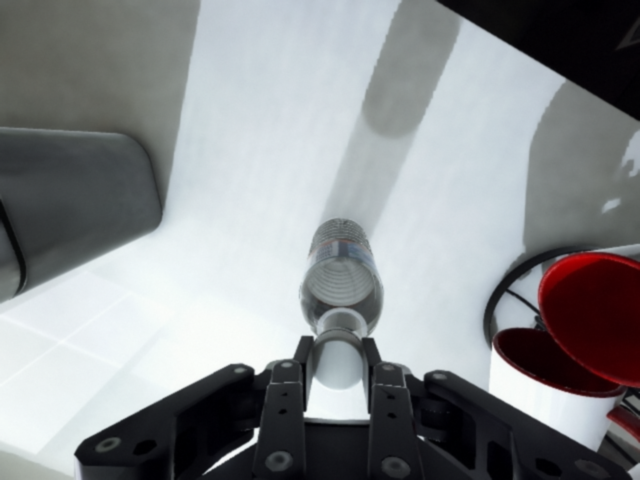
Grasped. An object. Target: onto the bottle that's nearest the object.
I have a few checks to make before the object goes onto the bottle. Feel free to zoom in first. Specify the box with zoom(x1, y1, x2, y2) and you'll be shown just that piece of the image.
zoom(280, 280, 400, 400)
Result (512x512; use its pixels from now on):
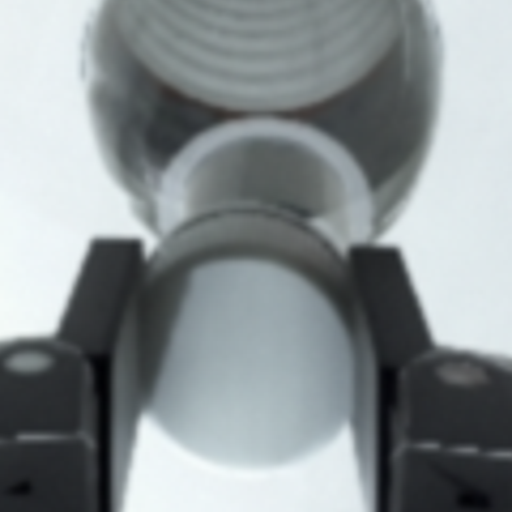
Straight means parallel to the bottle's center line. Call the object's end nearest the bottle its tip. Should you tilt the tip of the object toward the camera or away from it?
toward
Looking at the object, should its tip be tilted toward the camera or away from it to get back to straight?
toward
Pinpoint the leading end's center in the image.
(247, 312)
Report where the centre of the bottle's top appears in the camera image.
(264, 216)
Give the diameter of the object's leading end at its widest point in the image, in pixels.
229 px
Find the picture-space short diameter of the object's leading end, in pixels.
218 px
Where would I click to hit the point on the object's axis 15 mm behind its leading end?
(243, 364)
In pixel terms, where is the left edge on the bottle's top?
(156, 215)
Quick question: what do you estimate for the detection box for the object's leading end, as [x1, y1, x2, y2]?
[135, 201, 360, 422]
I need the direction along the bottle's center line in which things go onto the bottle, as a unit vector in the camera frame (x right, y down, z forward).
[0.06, -0.31, 0.95]
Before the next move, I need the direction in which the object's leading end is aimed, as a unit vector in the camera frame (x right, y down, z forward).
[0.09, -0.05, 1.00]
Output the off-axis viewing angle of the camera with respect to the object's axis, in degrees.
23.5°
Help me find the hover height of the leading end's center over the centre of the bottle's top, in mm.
20.5 mm
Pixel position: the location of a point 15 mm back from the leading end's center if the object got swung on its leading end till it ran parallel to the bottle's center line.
(247, 394)
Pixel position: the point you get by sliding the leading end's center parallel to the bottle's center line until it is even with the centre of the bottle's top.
(247, 220)
